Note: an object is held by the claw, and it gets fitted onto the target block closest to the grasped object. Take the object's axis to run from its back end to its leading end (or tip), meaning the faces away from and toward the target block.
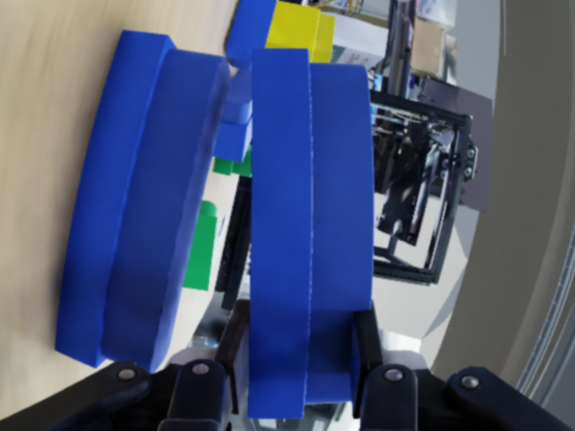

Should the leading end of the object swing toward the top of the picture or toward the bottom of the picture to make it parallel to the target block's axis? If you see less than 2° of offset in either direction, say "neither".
up

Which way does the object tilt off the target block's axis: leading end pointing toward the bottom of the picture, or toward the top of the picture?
down

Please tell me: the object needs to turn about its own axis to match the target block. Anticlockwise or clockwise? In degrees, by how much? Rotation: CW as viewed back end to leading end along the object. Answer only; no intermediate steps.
2° anticlockwise
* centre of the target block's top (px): [189, 222]
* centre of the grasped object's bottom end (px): [252, 237]
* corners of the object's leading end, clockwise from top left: [252, 46], [255, 78], [251, 380], [247, 419]
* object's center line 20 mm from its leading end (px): [309, 237]
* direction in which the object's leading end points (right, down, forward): [-1.00, 0.00, 0.07]
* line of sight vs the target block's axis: 78°
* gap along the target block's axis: 24 mm
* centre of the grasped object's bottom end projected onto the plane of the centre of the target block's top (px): [188, 221]
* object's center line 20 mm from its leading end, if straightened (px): [307, 249]
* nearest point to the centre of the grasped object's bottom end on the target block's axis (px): [252, 237]
